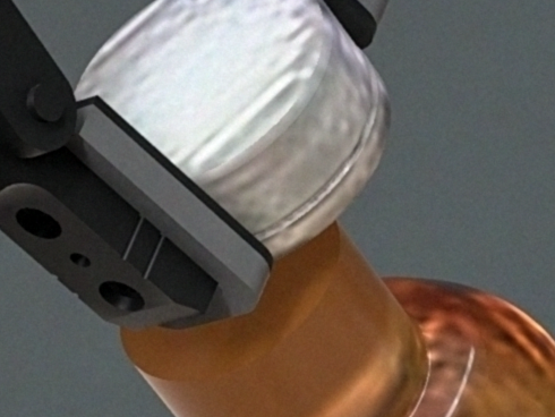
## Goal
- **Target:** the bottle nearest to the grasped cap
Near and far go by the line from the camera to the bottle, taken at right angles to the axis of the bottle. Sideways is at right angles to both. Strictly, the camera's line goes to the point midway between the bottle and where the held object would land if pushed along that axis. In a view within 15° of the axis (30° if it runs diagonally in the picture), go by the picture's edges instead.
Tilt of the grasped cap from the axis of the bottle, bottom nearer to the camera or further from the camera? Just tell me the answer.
further
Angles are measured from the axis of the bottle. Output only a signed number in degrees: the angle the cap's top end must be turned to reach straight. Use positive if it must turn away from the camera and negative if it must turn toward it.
1.5
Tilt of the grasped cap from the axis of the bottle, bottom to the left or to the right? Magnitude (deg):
left, 0.4 degrees
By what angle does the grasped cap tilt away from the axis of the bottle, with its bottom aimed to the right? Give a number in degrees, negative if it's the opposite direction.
-0.4
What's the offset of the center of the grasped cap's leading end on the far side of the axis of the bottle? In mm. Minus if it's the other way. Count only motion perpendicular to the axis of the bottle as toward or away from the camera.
+6.8
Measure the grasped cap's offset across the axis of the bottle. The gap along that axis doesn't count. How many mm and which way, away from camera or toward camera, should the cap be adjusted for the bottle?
6.8 mm toward the camera.
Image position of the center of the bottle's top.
[229, 283]
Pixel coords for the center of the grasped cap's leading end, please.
[257, 162]
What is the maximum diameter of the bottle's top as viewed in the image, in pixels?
250 px
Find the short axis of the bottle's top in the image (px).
153 px
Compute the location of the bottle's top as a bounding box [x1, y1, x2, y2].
[119, 187, 340, 382]
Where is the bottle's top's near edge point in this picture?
[274, 348]
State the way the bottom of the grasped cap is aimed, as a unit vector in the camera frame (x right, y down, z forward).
[0.46, 0.63, 0.62]
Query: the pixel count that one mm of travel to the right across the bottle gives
7.3
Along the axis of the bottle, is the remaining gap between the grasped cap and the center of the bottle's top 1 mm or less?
no
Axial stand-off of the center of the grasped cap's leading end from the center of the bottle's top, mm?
8.7 mm
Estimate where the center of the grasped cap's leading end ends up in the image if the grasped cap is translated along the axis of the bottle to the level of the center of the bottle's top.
[286, 203]
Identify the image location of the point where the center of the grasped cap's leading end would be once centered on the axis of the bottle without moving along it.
[198, 242]
